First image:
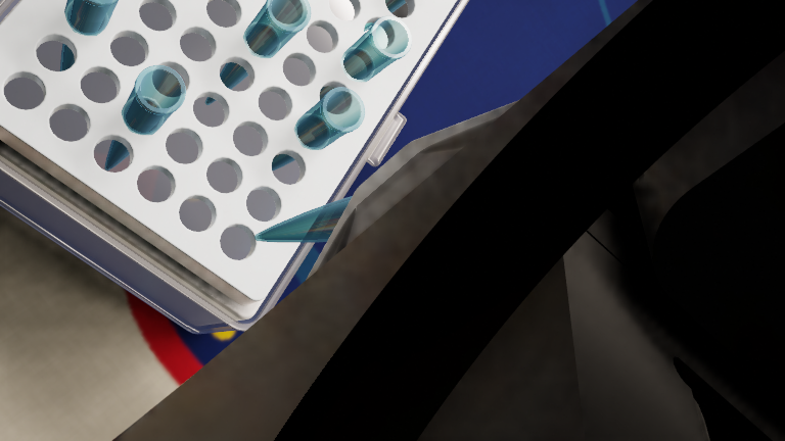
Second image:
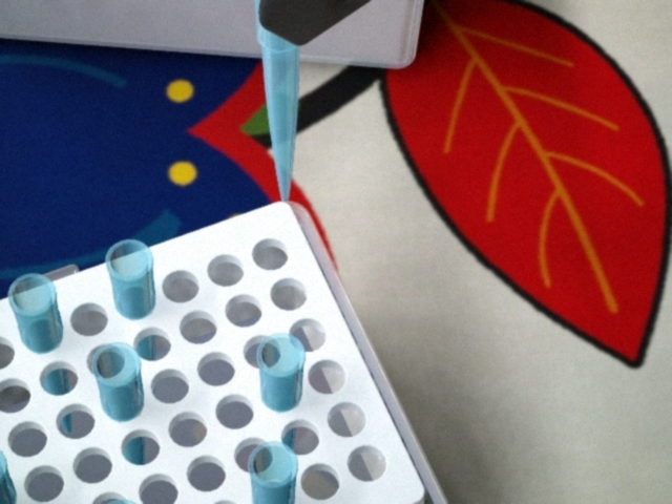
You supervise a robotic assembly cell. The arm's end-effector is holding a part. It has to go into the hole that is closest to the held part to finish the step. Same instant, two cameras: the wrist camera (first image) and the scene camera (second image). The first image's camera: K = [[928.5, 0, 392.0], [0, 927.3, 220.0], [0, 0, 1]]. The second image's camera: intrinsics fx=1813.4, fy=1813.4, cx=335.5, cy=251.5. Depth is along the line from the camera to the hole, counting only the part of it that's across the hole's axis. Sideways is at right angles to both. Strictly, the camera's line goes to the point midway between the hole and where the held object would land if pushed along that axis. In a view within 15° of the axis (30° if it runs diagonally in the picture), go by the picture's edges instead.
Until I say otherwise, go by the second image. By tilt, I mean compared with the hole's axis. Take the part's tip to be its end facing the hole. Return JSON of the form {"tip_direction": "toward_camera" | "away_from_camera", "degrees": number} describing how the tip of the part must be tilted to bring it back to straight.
{"tip_direction": "away_from_camera", "degrees": 6}
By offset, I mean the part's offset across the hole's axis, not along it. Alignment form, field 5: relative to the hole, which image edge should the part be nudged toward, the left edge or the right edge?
Left edge
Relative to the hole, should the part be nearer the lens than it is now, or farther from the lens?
Nearer
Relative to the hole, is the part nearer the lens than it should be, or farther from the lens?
Farther
